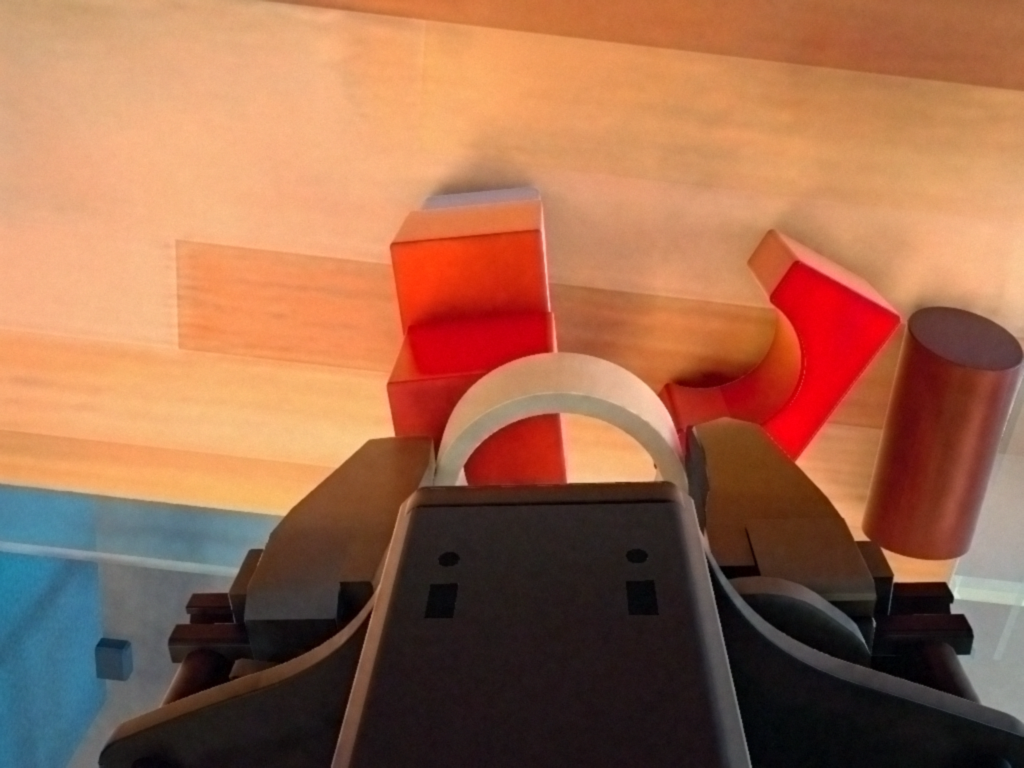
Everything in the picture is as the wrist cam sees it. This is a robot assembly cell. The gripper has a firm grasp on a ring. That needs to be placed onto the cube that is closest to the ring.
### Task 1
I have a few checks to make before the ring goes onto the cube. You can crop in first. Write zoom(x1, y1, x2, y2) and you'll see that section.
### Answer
zoom(230, 200, 730, 700)
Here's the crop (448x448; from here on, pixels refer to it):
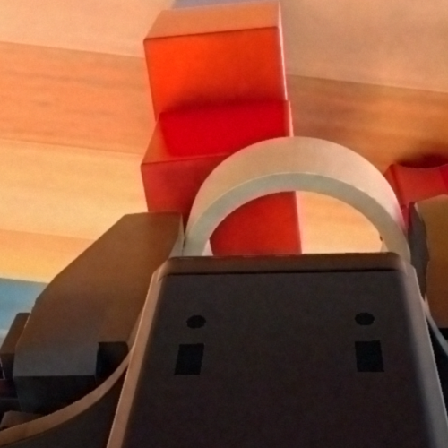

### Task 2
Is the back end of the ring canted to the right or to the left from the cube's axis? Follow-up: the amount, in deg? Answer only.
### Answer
0°

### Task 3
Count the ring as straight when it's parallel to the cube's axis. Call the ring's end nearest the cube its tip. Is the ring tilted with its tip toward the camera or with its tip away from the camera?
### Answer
It's tilted 2° with its tip toward the camera.

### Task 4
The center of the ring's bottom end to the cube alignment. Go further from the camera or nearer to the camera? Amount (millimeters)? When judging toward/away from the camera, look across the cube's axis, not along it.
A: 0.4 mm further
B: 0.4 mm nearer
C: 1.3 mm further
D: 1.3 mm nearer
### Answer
C

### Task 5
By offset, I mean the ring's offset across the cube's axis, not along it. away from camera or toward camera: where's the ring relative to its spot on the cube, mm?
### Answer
toward camera, 1.3 mm
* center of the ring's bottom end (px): (295, 233)
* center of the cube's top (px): (223, 226)
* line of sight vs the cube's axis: 28°
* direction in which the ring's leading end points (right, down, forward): [0.04, -0.43, 0.90]
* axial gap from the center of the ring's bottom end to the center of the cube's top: 3.6 mm
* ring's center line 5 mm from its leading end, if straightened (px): (295, 246)
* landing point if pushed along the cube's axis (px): (295, 224)
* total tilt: 2°
